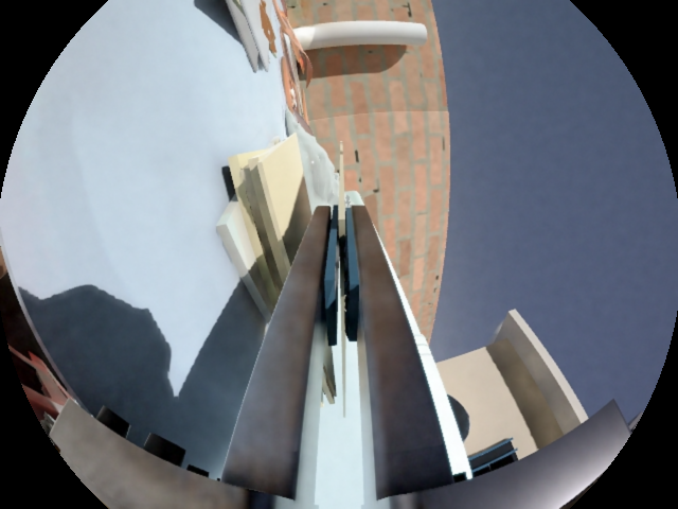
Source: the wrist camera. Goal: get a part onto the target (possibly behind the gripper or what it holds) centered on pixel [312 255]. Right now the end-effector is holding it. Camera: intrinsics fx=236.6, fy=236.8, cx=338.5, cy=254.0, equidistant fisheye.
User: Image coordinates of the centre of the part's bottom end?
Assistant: [342, 278]
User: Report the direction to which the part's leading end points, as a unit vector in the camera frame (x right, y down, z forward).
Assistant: [-1.00, 0.01, 0.02]
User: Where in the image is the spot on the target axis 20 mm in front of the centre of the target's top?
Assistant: [335, 251]
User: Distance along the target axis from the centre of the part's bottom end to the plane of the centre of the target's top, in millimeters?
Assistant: 21.7 mm
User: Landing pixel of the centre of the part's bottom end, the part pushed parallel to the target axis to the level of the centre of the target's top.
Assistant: [316, 283]
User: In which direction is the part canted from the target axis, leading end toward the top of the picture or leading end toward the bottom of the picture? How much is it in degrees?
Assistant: 9 degrees up
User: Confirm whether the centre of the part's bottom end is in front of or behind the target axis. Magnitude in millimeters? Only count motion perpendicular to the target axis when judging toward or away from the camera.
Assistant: Can't tell exactly from this view: probably between 23.0 mm in front and 8.0 mm behind. I'd look again from closer, or from another side.
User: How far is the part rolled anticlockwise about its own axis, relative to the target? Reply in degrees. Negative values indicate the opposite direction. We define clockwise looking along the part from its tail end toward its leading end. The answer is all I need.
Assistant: 1
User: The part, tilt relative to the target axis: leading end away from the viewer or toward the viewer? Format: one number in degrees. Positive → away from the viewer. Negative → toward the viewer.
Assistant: 1
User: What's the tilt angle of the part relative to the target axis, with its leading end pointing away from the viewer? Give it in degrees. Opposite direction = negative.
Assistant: 1
